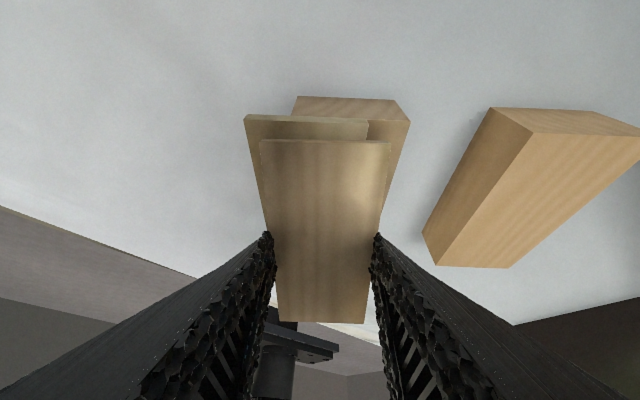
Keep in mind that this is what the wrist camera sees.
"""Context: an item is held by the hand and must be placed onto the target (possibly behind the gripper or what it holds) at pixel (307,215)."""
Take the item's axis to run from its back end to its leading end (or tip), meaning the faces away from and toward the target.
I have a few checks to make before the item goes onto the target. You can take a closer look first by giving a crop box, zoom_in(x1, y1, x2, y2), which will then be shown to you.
zoom_in(130, 30, 490, 390)
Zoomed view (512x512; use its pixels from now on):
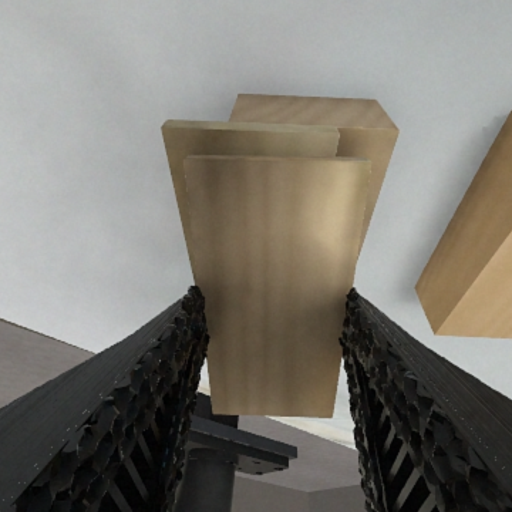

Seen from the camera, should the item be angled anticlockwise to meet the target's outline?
No

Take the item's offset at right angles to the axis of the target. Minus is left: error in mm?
8.8 mm

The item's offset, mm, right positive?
8.8 mm

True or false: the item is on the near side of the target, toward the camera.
False

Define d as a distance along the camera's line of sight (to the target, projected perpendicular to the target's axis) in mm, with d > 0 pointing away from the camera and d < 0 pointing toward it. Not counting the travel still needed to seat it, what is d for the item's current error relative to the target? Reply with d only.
3.4

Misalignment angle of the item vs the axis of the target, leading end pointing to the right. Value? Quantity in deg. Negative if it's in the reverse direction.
1

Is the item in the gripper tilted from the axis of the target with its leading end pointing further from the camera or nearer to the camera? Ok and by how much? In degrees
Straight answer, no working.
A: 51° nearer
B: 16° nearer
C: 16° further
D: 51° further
C

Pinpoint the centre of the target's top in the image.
(252, 263)

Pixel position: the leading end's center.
(274, 305)

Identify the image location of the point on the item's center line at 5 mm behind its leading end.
(274, 315)

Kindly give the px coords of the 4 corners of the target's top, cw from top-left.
(158, 126), (341, 133), (302, 337), (204, 332)

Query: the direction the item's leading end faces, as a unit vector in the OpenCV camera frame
[0.03, -0.43, 0.90]

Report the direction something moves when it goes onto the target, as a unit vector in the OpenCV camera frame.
[0.03, -0.67, 0.74]

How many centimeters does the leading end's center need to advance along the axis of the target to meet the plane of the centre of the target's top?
1.59 cm

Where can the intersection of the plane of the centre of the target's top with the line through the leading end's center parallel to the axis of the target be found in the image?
(275, 270)
